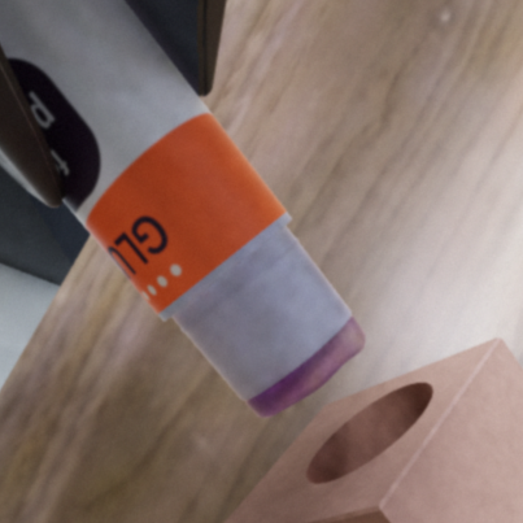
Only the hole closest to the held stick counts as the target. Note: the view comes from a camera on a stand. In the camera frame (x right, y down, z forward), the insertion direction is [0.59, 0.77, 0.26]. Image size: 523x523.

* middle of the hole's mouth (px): (368,431)
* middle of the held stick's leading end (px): (317,380)
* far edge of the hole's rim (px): (355,414)
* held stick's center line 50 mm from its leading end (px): (126,141)
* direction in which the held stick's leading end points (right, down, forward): [0.61, 0.77, 0.21]
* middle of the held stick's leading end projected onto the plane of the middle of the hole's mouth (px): (361,437)
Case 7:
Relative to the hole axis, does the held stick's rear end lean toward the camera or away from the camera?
away
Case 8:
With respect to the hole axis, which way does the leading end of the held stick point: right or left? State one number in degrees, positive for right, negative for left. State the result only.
+1
